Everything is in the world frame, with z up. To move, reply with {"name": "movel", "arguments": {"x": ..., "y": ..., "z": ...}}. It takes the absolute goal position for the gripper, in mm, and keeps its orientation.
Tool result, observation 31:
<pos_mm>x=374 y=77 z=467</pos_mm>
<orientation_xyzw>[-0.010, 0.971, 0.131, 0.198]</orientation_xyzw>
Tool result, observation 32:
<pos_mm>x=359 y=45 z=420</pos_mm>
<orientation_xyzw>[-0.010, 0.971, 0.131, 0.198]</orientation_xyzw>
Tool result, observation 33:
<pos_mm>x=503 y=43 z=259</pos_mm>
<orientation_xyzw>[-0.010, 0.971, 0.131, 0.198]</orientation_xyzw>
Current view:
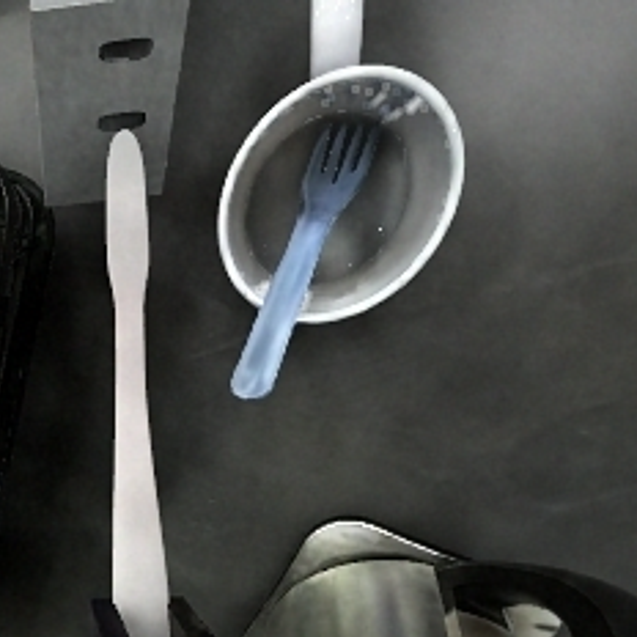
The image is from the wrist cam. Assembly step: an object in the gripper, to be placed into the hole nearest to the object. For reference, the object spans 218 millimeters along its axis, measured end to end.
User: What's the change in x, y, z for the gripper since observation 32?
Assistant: x=144 y=-2 z=-161
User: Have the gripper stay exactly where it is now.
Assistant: {"name": "movel", "arguments": {"x": 503, "y": 43, "z": 259}}
